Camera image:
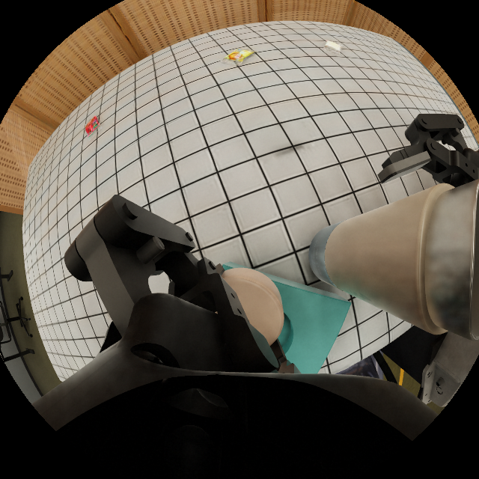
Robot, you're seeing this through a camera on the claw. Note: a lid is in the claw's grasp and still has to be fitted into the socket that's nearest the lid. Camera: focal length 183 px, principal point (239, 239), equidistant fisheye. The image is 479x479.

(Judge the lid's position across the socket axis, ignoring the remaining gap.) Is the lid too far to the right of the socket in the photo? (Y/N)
N
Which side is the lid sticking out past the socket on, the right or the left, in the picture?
left
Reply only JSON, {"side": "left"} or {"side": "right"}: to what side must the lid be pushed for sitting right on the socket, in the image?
{"side": "right"}
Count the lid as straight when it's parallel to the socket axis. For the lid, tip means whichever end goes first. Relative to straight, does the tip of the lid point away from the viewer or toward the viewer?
toward
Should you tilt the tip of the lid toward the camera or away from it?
away
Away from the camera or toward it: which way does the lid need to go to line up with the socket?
away
